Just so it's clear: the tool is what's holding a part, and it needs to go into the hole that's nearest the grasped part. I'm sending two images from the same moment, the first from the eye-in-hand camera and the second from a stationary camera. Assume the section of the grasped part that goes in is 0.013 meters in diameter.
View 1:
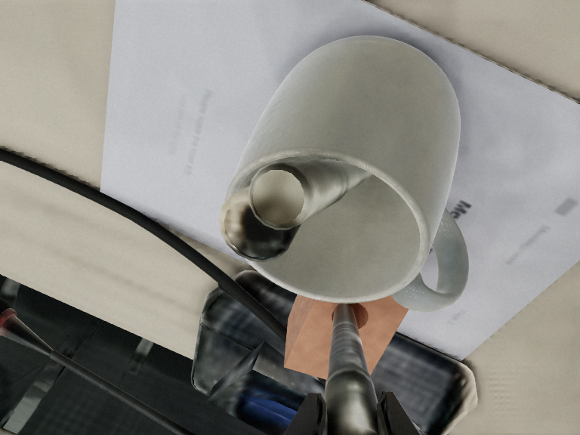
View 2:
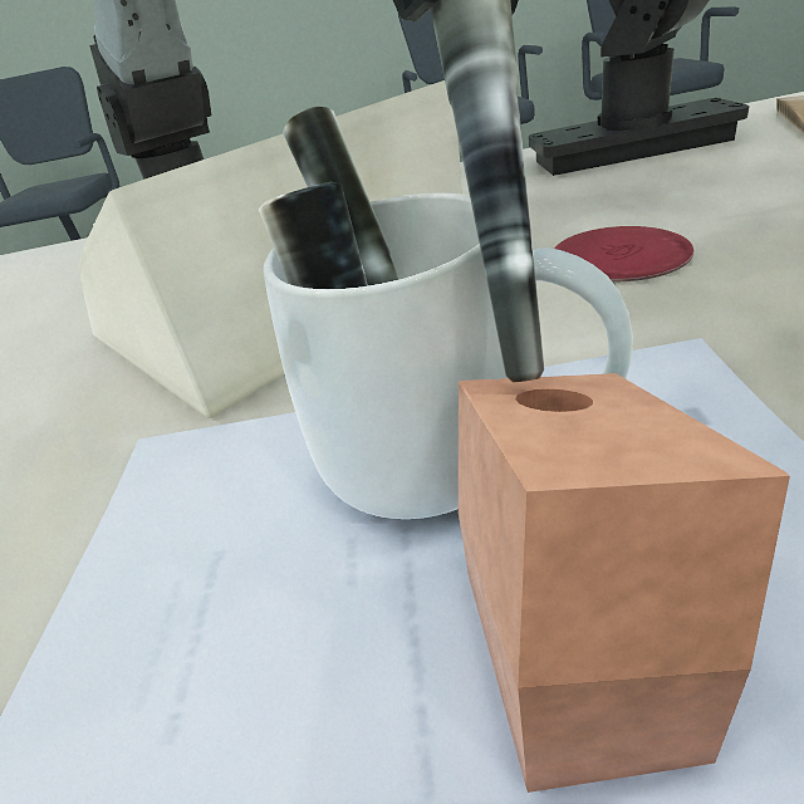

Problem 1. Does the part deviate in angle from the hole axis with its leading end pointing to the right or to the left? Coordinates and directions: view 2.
right

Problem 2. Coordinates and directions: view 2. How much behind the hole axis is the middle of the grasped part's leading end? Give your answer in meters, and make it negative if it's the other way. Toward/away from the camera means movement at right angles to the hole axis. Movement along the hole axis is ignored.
0.0032

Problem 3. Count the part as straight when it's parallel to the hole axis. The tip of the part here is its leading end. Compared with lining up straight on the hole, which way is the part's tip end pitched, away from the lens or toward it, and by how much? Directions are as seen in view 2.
Toward the lens, 13°

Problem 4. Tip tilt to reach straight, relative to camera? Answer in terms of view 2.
13° away from the camera.
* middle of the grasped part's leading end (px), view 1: (343, 310)
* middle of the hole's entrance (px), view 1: (350, 316)
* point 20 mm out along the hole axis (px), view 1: (351, 343)
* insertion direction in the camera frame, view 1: [0.05, -0.48, 0.88]
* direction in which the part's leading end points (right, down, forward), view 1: [0.07, -0.21, 0.97]
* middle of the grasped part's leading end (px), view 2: (526, 380)
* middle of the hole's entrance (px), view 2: (553, 399)
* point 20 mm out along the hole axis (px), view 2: (558, 320)
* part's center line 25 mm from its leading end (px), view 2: (511, 284)
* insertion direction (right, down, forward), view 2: [0.03, 0.95, 0.31]
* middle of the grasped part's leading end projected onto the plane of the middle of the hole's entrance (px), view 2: (525, 394)
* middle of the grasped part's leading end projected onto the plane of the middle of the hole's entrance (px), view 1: (343, 306)
